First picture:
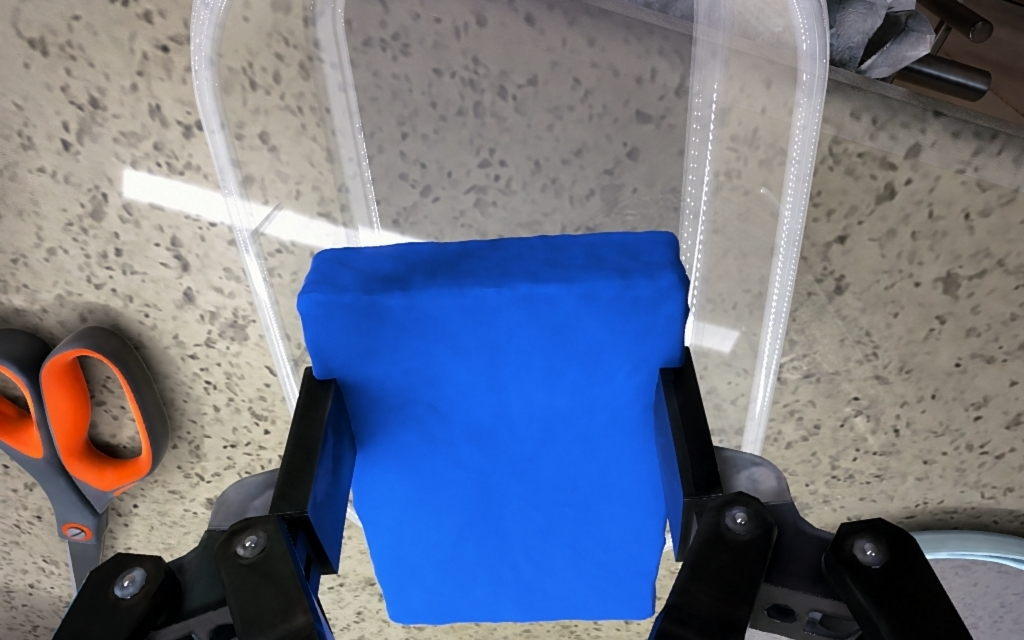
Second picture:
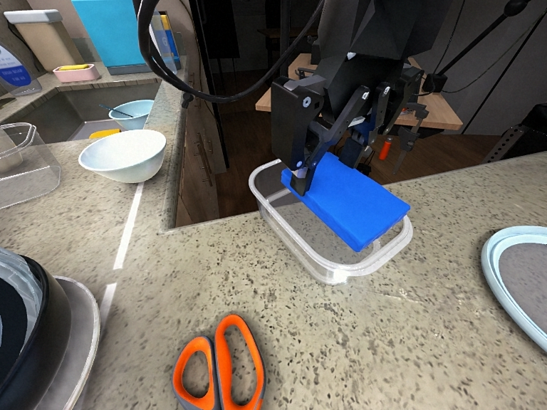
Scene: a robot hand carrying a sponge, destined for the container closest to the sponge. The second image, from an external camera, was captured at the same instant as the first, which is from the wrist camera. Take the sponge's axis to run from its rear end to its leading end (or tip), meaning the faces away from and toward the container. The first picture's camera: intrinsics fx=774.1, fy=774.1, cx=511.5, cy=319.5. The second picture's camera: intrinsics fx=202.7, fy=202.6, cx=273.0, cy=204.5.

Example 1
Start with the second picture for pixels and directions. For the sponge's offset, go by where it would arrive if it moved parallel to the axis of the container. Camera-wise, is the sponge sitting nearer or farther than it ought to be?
nearer
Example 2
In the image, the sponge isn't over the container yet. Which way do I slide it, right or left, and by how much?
Left, 19 mm
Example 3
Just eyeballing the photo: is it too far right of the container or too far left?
It's too far right.
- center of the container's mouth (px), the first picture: (517, 315)
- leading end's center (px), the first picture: (510, 434)
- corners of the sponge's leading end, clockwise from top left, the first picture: (310, 239), (680, 225), (651, 570), (396, 573)
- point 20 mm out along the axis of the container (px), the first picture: (513, 368)
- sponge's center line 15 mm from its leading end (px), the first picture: (508, 481)
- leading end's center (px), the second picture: (337, 198)
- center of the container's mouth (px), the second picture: (321, 194)
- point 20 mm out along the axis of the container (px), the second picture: (323, 181)
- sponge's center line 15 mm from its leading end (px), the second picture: (341, 188)
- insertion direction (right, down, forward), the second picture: [0.02, 0.70, 0.72]
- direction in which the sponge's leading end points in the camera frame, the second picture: [-0.02, 0.68, 0.73]
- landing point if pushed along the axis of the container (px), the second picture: (334, 207)
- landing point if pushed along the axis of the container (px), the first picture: (513, 393)
